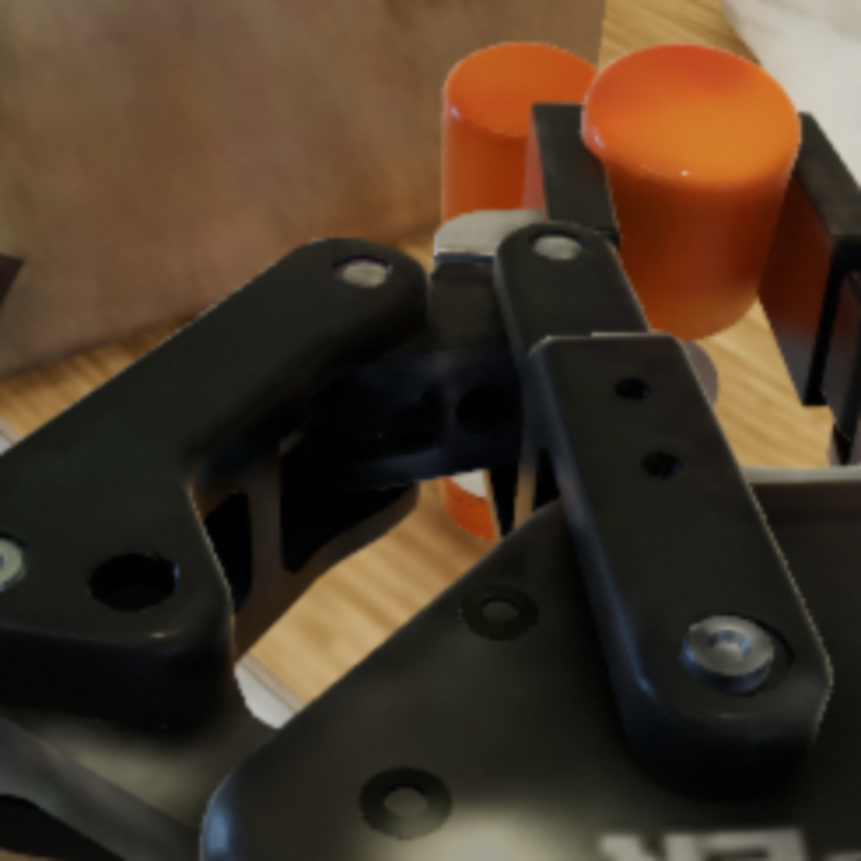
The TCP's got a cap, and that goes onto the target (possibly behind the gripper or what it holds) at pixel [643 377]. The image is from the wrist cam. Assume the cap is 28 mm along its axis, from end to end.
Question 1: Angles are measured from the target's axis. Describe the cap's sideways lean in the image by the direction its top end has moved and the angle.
Right, 2°

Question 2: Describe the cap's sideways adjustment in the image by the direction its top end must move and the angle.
Left, 2°

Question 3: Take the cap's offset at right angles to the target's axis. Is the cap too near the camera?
No

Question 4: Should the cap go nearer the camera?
Yes

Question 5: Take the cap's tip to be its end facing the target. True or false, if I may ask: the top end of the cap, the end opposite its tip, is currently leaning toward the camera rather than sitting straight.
True

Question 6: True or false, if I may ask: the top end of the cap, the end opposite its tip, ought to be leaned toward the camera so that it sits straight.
False

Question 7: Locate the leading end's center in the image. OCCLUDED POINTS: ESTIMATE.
[662, 265]

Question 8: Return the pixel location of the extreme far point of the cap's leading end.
[675, 196]

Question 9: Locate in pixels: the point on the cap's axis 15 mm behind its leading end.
[680, 184]

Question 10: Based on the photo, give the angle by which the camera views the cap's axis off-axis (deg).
43 degrees

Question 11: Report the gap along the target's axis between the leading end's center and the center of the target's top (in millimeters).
16.9 mm

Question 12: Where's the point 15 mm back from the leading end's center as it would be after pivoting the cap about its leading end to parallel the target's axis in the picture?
[677, 178]

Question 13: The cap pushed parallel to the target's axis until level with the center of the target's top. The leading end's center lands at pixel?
[646, 352]
